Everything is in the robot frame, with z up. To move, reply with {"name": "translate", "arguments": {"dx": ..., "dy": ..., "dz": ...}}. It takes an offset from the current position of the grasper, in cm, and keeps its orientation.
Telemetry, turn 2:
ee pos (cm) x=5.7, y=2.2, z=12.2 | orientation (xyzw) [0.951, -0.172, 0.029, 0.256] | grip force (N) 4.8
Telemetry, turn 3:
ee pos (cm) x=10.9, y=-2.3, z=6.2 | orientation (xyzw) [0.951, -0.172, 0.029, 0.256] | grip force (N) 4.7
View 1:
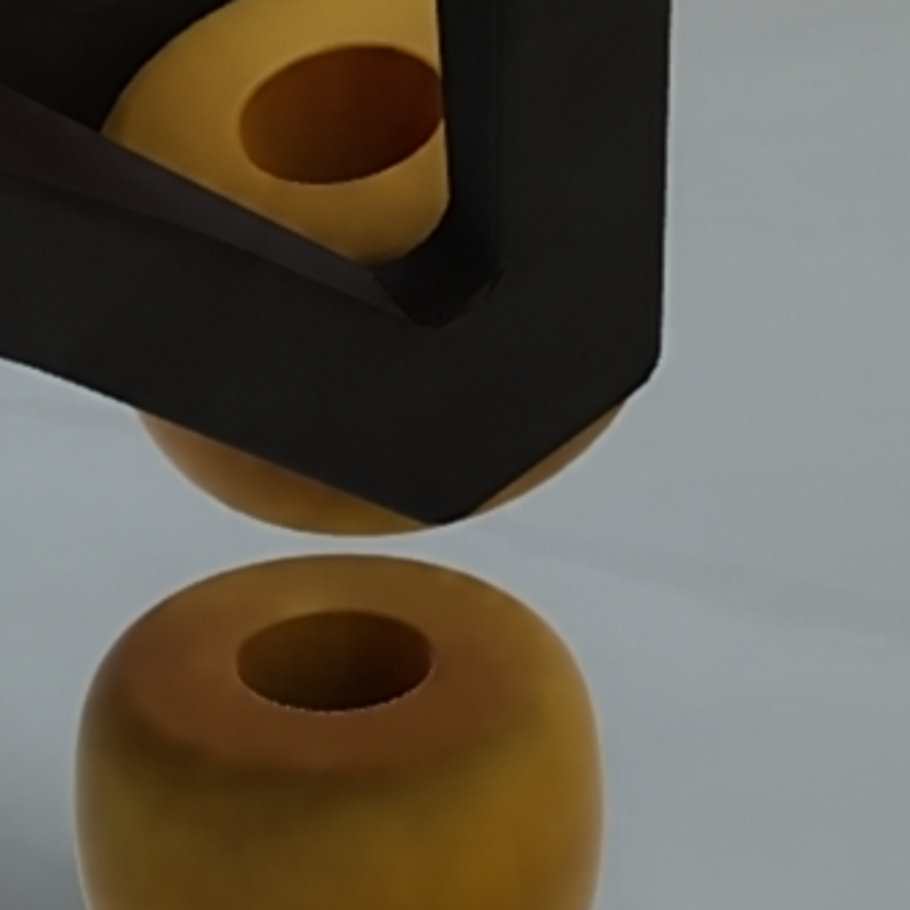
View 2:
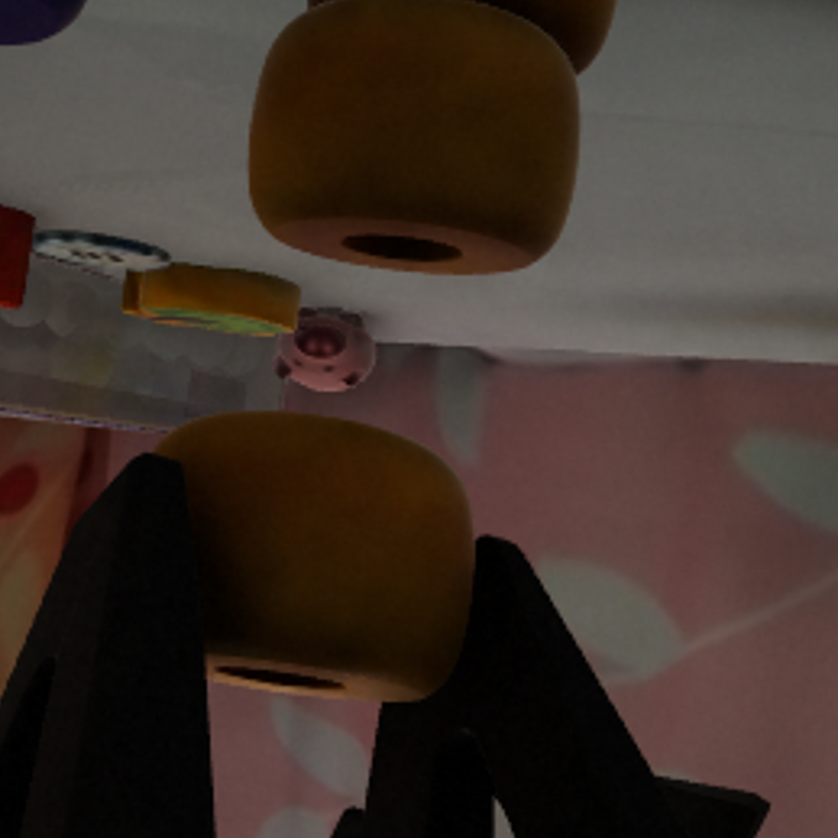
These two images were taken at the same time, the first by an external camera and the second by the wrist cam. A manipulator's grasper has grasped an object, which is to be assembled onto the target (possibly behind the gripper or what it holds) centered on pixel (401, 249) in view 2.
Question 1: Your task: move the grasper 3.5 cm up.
{"name": "translate", "arguments": {"dx": 0.0, "dy": 0.0, "dz": 3.5}}

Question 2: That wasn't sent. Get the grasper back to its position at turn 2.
{"name": "translate", "arguments": {"dx": -5.2, "dy": 4.5, "dz": 6.0}}
